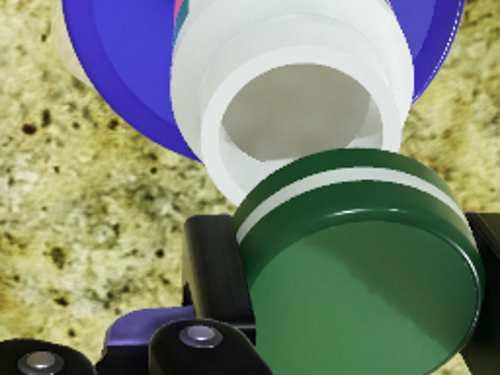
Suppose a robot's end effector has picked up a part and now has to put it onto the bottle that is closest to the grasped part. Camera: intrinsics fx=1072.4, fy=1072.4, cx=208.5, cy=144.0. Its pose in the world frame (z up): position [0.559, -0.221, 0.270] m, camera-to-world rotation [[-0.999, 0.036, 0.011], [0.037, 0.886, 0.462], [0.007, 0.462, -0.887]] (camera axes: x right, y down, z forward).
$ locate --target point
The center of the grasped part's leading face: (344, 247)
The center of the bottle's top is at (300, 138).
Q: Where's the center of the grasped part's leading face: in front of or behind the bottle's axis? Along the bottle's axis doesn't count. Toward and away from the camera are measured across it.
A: Behind

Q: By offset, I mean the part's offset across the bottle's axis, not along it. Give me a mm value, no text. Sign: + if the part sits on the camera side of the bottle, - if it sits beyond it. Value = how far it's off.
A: -1.6

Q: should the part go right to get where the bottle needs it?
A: no

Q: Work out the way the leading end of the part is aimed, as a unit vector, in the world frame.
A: [0.03, -0.11, -0.99]

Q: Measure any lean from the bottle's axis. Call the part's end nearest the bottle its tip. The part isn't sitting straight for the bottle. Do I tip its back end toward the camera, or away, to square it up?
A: Toward

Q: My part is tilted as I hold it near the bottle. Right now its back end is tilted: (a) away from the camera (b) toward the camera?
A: a

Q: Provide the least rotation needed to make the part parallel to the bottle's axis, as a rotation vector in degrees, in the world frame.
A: [7, 2, 0]

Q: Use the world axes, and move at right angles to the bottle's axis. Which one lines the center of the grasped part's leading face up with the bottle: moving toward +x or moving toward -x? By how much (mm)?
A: 3.9 mm +x

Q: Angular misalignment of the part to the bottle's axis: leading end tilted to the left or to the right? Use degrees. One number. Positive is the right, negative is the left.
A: -1

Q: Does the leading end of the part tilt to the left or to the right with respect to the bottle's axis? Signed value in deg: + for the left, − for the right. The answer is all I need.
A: 1
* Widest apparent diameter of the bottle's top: 202 px
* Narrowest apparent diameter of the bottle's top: 177 px
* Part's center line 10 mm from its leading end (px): (354, 289)
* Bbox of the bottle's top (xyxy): [200, 45, 402, 224]
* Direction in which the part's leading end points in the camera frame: [-0.04, -0.56, 0.83]
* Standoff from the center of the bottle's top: 36.1 mm
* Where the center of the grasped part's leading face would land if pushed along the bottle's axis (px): (321, 142)
